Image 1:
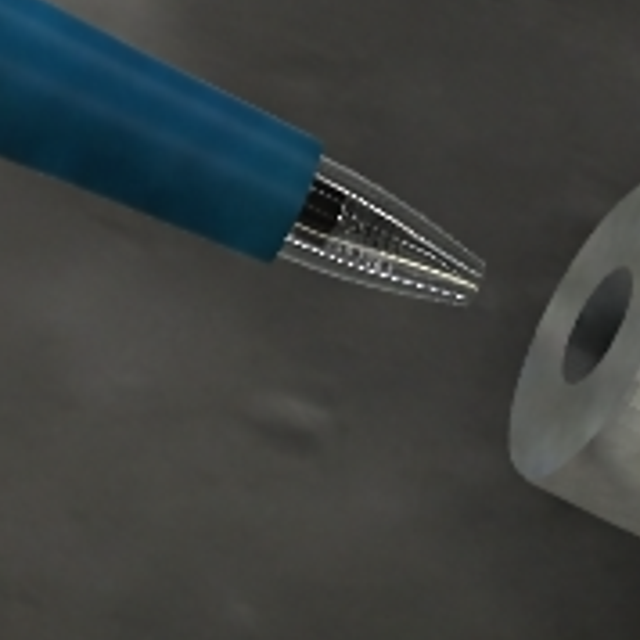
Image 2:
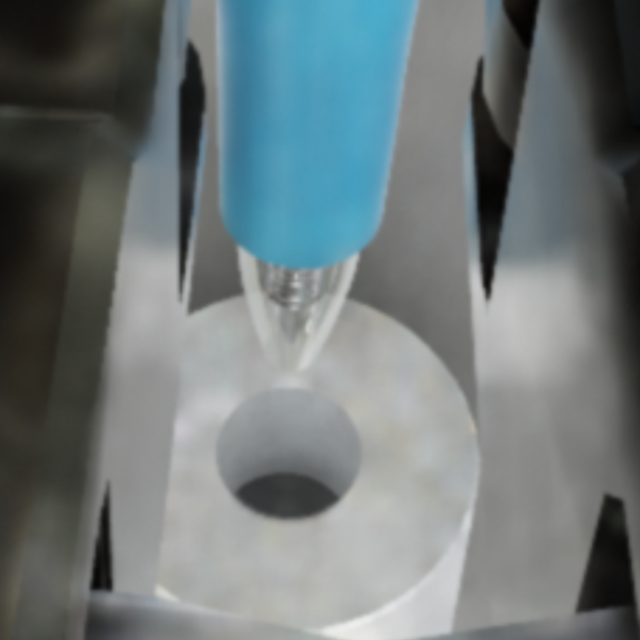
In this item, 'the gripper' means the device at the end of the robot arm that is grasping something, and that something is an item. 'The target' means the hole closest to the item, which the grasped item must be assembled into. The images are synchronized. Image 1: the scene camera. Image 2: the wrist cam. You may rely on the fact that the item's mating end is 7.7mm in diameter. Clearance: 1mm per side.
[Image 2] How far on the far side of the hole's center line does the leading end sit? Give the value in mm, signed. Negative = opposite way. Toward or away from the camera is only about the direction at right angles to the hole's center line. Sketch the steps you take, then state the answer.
Image 2: leading end at [291, 349], hole at [288, 452]
Image 1: leading end at [475, 284], hole at [597, 325]
Let g be the gap along the axis, d the offset away from image 2's camera, and s the offset to the right in image 2
s ≈ -0.2 mm
In image 2 it looks 6.5 mm out along the axis: 0.46 g + 0.89 d = 6.5
In image 1 it looks 9.3 mm out along the axis: 0.94 g + 0.29 d + 0.16 s = 9.3
Solving: g = 9.1 mm, d = 2.6 mm
So: 2.6
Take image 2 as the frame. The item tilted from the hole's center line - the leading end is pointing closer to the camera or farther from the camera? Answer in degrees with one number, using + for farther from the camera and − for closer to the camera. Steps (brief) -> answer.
If it were straight, the item would be seen about 30° from end-on
It's seen about 36° from end-on
Its tail end leans 36 - 30 = 6° farther from the camera, so its leading end points closer to the camera
So: -6
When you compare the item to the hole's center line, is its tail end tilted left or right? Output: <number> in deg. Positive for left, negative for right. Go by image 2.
-1
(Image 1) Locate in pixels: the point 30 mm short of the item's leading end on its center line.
[94, 112]
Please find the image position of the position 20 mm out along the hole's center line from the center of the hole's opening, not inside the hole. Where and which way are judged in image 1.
[362, 204]
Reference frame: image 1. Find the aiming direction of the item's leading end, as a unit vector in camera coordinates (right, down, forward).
[0.88, 0.38, 0.30]
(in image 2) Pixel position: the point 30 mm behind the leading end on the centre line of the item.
[314, 28]
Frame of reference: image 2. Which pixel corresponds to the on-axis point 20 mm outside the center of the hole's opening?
[298, 295]
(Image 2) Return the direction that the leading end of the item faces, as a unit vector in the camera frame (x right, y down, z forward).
[-0.09, 0.73, 0.68]
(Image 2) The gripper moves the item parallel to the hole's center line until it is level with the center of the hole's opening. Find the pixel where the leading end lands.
[287, 418]
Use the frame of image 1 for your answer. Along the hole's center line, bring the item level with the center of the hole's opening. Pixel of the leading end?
[580, 338]
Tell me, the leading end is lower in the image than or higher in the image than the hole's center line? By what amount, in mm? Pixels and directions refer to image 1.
Lower, 1.4 mm
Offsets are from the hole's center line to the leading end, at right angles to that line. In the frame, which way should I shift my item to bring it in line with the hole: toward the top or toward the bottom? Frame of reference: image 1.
top
